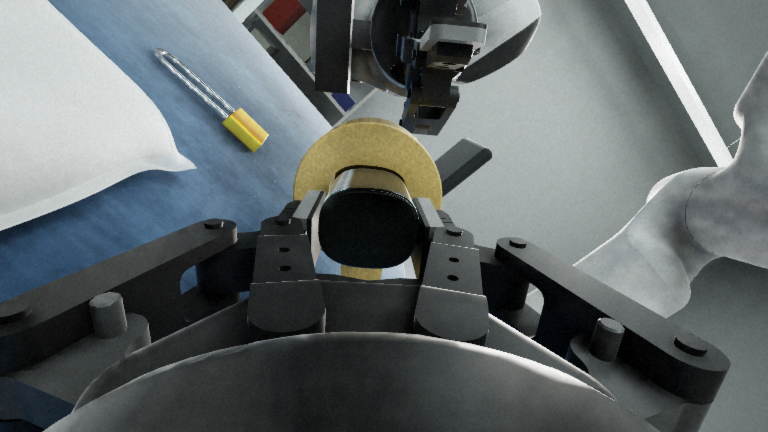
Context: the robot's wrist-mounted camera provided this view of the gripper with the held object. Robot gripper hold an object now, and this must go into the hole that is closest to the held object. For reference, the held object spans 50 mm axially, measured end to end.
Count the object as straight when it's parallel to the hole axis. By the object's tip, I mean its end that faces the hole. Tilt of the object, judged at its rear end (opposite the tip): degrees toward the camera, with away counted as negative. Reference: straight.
3°
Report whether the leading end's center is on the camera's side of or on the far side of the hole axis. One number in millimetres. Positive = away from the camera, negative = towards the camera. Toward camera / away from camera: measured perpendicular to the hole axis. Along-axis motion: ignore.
0.3
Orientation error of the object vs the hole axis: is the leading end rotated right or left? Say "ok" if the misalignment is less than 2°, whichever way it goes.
ok
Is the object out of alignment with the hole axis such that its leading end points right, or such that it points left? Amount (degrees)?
1° left
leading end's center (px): [368, 200]
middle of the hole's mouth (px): [367, 198]
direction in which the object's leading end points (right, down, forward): [-0.04, -0.26, 0.96]
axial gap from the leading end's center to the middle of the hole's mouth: 1.9 mm
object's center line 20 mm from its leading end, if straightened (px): [367, 212]
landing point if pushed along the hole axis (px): [368, 199]
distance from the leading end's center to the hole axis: 0.6 mm
